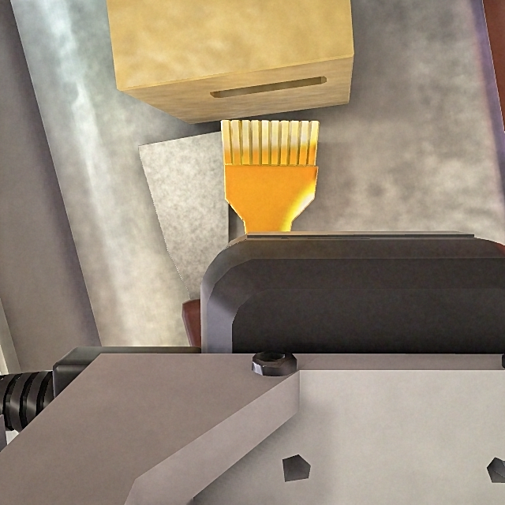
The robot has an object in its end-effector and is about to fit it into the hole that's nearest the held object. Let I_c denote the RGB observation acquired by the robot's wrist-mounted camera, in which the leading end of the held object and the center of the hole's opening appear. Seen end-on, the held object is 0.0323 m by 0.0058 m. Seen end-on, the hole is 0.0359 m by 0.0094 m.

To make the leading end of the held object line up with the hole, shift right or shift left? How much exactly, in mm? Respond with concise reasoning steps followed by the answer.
Leading end at [269, 121], hole at [267, 87]
Gap along the axis ≈ 8.8 mm
Pushed straight in, it lands at [267, 94]
Its miss has a component of 0.9 px left
Scale that way ≈ 3.15 px/mm
Offset = 0.9 / 3.15 = 0.3 mm
Answer: 0.3 mm right
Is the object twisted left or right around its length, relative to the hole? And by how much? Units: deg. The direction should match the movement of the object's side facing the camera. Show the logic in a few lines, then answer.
Across its leading end, its midline runs from [220, 121] to [318, 122]
Matched to the hole, that would run from [222, 123] to [319, 120]
So it's rolled about 10° right
Answer: 10 degrees right
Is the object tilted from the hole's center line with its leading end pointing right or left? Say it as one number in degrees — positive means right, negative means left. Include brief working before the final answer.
Leading end at [269, 121]
30 mm back along its center line: [268, 213]
If it were straight, that would be at [277, 212]
The difference has a component of 9.0 px left
At about 2.99 px/mm, that's 9.0 / 2.99 = 3.0 mm
Its rear end leans asin(3.0 / 30) = 6° that way, so its leading end points right
Answer: 6
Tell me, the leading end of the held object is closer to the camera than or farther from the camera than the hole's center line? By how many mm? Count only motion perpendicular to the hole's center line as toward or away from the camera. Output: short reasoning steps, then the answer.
Leading end at [269, 121], hole at [267, 87]
Gap along the axis ≈ 8.8 mm
Pushed straight in, it lands at [267, 94]
Its miss has a component of 6.8 px farther from the camera
Scale that way ≈ 0.72 px/mm
Offset = 6.8 / 0.72 = 9.4 mm
Answer: 9.4 mm farther
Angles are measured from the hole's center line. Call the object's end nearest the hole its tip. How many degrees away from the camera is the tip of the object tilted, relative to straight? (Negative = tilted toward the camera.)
2°
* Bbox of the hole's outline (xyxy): [210, 76, 326, 97]
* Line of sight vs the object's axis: 79 degrees
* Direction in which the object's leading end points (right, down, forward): [0.01, -1.00, -0.07]
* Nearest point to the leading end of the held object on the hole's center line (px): [270, 116]
